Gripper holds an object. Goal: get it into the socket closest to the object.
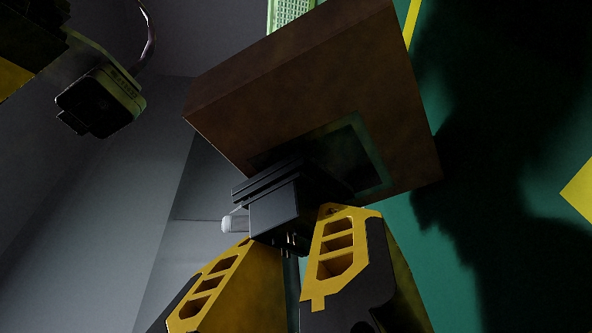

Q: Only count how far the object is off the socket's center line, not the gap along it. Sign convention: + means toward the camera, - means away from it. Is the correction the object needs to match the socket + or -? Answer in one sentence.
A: The correction is +.
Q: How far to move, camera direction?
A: 3.8 mm toward the camera.
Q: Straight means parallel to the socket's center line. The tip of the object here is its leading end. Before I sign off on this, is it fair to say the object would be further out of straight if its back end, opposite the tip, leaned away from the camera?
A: Yes
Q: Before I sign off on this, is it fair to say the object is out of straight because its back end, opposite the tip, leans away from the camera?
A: Yes
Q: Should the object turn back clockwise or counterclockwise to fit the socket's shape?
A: clockwise
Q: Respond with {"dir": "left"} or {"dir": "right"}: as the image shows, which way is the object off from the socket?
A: {"dir": "left"}
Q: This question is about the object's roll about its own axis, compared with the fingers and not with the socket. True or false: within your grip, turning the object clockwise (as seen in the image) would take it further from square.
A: False
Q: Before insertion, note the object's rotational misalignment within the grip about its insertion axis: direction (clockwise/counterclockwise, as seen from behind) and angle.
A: Counterclockwise, 10°
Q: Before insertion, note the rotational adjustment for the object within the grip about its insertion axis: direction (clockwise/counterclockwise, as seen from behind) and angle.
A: Clockwise, 10°
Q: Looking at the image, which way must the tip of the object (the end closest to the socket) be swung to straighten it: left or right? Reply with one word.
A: right
